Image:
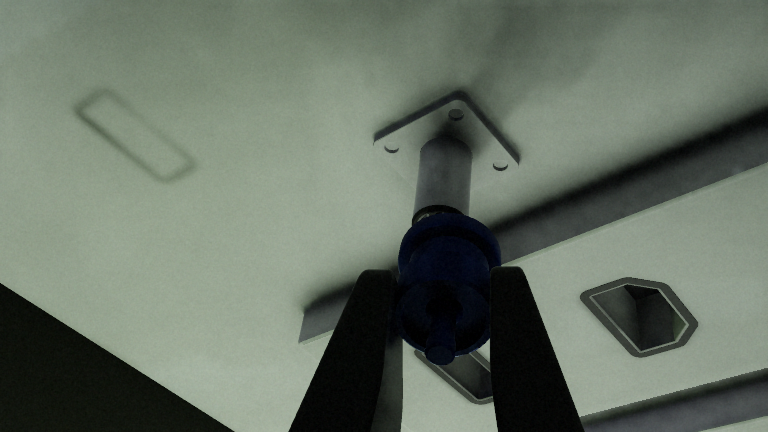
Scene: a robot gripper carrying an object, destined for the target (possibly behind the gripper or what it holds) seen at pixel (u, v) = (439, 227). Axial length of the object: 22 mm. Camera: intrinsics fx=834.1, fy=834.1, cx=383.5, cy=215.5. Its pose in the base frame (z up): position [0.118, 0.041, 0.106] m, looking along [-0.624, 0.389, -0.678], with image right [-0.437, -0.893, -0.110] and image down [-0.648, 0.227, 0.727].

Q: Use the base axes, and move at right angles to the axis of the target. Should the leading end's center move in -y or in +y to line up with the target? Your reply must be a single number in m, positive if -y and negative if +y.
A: -0.002
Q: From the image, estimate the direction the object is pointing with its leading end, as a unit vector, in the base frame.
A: [-0.25, 0.10, -0.96]
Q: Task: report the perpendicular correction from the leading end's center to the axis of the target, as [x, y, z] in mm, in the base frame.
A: [0.6, 1.7, 0.0]
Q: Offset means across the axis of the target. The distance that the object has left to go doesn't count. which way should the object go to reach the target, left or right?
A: left
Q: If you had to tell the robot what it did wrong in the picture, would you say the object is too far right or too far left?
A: I'd say it's too far right.
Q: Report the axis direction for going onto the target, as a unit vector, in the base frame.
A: [0.00, 0.00, -1.00]
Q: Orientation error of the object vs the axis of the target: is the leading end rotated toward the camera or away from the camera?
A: away
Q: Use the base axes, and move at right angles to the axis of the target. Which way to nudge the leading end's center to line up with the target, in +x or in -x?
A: +x
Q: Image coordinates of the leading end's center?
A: (450, 254)
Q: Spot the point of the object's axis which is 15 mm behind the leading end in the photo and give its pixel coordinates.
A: (443, 320)
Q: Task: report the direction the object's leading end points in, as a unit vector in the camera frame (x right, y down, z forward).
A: [0.12, -0.52, 0.85]
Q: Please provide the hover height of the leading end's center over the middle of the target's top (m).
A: 0.005 m
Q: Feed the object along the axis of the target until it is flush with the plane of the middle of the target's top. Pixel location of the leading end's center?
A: (452, 227)
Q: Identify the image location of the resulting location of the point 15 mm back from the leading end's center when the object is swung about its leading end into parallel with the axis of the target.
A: (443, 342)
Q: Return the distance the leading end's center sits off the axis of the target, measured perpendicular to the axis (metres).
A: 0.002 m
